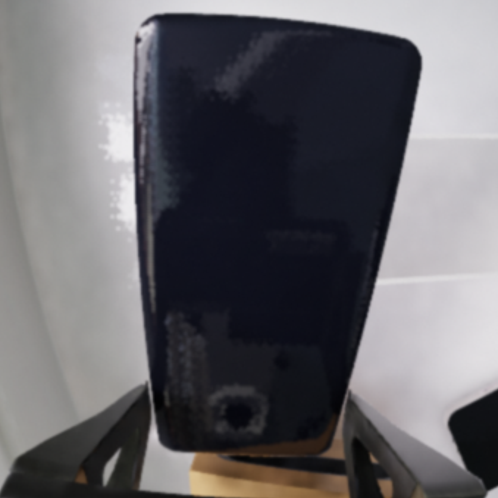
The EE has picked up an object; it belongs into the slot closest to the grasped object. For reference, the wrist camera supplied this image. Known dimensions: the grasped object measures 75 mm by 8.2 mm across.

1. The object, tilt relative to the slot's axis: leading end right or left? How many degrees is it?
left, 1 deg

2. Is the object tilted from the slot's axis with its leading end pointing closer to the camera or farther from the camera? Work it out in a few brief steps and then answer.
If it were straight, the object would be seen about 43° from end-on
It's seen about 37° from end-on
Its tail end leans 43 - 37 = 6° closer to the camera, so its leading end points farther from the camera
Answer: farther

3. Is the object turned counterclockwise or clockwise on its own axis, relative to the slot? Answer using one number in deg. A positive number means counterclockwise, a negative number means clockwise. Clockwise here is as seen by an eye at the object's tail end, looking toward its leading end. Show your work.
Across its leading end, its midline runs from [167, 447] to [320, 452]
Matched to the slot, that would run from [170, 437] to [321, 463]
So it's rolled about 10° counterclockwise
Answer: +10

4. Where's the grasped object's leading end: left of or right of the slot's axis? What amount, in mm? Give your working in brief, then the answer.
Leading end at [244, 451], slot at [310, 463]
Gap along the axis ≈ 5.1 mm
Pushed straight in, it lands at [244, 459]
Its miss has a component of 66.6 px left
Scale that way ≈ 2.24 px/mm
Offset = 66.6 / 2.24 = 29.7 mm
Answer: left, 29.7 mm

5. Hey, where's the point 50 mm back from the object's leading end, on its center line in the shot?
[250, 367]

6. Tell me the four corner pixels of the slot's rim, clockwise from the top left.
[229, 444], [392, 464], [393, 479], [225, 459]

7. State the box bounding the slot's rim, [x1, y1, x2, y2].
[225, 444, 393, 479]

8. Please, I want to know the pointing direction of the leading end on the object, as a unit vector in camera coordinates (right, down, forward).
[-0.10, 0.80, 0.59]
